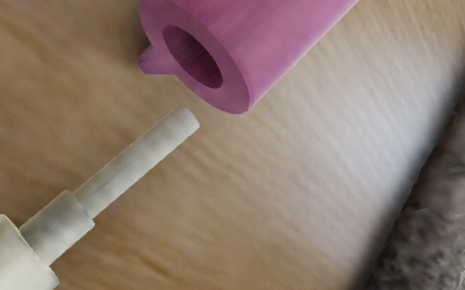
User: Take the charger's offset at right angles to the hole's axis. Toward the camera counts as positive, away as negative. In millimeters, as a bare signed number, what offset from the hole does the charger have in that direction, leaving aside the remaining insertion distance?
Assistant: 0.9
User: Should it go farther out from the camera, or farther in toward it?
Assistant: Farther out from the camera, 0.9 mm.
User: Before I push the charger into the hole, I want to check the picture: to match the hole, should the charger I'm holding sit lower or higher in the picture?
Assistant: higher
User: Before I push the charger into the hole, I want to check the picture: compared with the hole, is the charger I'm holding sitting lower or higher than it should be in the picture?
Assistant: lower
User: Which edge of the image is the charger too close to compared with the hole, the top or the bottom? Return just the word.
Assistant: bottom
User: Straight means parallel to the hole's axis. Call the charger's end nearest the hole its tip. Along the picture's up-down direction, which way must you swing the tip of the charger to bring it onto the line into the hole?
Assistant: Upward
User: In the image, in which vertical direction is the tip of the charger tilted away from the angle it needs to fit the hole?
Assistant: Down
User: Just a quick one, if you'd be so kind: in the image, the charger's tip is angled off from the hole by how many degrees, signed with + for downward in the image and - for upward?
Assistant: +3.7°
